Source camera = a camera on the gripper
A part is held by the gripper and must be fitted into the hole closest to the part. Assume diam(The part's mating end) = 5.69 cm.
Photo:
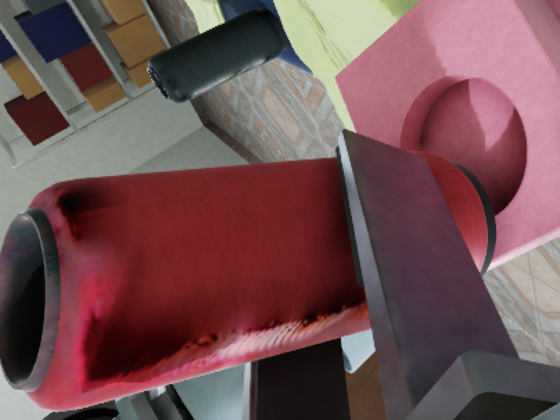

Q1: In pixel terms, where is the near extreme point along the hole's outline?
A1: (526, 136)

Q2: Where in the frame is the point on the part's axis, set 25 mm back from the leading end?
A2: (396, 232)

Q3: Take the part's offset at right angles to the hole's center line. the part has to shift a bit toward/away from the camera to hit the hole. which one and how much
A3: toward, 12.2 mm

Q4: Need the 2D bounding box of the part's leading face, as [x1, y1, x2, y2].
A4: [389, 158, 496, 294]

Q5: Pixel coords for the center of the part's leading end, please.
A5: (438, 225)

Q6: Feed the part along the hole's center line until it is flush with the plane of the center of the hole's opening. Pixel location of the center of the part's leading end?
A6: (442, 224)

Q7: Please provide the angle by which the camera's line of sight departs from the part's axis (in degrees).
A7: 37

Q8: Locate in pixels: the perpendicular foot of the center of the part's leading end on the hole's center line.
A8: (454, 148)

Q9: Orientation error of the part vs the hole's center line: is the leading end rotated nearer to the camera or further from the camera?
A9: Nearer

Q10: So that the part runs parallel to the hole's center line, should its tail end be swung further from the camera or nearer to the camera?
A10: Nearer

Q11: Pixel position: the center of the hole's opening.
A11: (458, 148)
